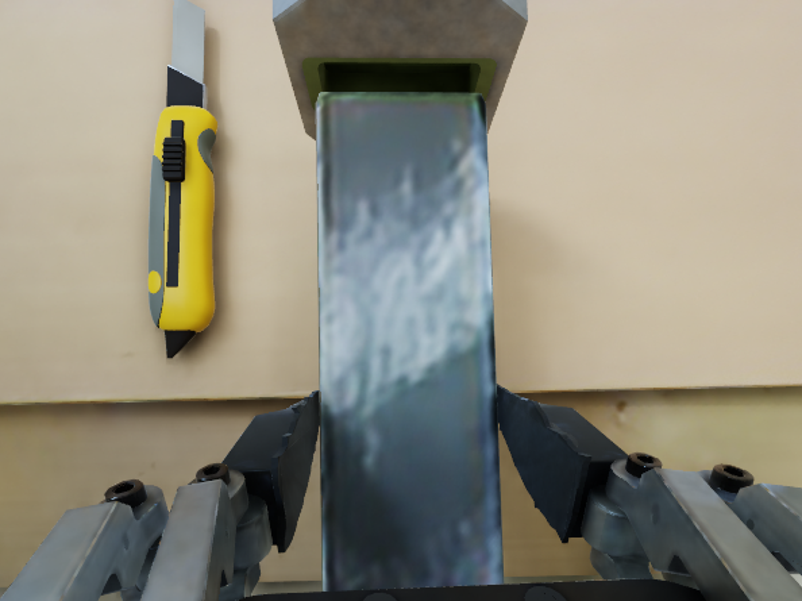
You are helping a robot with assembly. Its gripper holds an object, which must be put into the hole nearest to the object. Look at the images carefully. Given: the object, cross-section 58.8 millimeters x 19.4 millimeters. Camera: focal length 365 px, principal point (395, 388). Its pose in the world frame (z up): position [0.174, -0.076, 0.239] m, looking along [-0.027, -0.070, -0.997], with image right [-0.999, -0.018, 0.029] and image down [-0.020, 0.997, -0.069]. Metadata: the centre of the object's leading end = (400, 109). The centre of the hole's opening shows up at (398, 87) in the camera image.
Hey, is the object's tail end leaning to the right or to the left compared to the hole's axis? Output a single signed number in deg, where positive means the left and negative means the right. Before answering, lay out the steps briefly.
Leading end at (400, 109)
50 mm back along its center line: (403, 243)
If it were straight, that would be at (402, 242)
The difference has a component of 0.9 px to the right
At about 2.81 px/mm, that's 0.9 / 2.81 = 0.3 mm
Its tail end leans asin(0.3 / 50) = 0° that way
=> 0
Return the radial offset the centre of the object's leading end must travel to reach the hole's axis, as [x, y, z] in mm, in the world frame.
[-0.1, 0.0, -6.7]
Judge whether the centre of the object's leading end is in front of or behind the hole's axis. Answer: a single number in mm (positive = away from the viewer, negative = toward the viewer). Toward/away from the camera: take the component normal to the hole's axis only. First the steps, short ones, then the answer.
Leading end at (400, 109), hole at (398, 87)
Gap along the axis ≈ 14.5 mm
Pushed straight in, it lands at (399, 71)
Its miss has a component of 16.1 px toward the viewer
Scale that way ≈ 2.42 px/mm
Offset = 16.1 / 2.42 = 6.7 mm
=> -6.7
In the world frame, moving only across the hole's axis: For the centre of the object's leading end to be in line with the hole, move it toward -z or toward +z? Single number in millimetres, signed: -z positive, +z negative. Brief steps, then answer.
Move to the right ≈ -0.3 mm, along [-1.00, -0.03, 0.06]
Move away from the viewer ≈ 6.7 mm, along [-0.06, 0.00, -1.00]
z: -0.3 × 0.06 + 6.7 × -1.0 = -6.7 mm
=> 6.7
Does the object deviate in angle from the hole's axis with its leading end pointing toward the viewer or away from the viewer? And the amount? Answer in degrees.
1° toward
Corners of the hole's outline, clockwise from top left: (316, 62), (482, 63), (469, 109), (325, 109)
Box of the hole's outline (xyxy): [316, 62, 482, 109]
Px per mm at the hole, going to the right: 2.6
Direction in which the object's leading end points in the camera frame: [-0.02, -1.00, 0.05]
